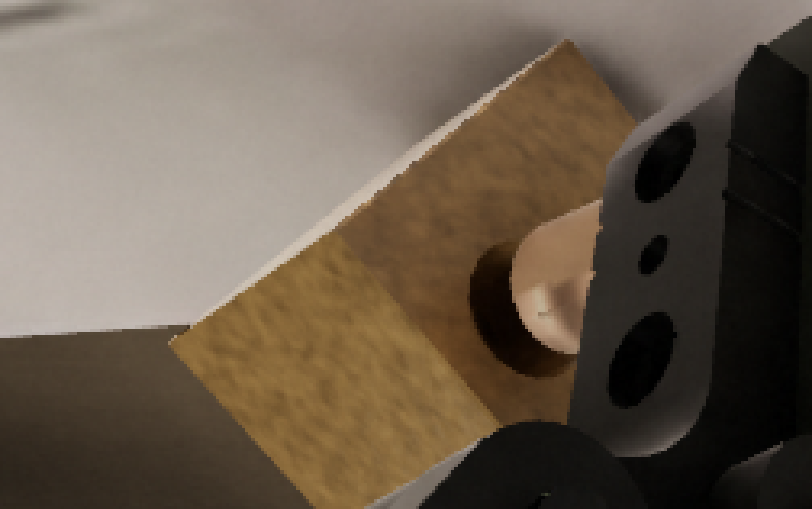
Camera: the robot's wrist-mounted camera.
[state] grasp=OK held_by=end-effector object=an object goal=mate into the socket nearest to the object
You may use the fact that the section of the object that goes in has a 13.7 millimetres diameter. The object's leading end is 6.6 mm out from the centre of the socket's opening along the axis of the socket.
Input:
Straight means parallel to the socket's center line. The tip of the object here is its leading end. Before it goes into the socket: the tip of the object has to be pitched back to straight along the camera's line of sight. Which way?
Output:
Toward the lens
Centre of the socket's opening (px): [531, 307]
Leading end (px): [565, 288]
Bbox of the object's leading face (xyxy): [507, 223, 620, 355]
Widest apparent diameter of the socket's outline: 146 px
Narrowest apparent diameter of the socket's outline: 111 px
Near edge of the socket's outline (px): [480, 336]
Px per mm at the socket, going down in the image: 9.6
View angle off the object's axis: 38°
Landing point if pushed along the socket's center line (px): [525, 311]
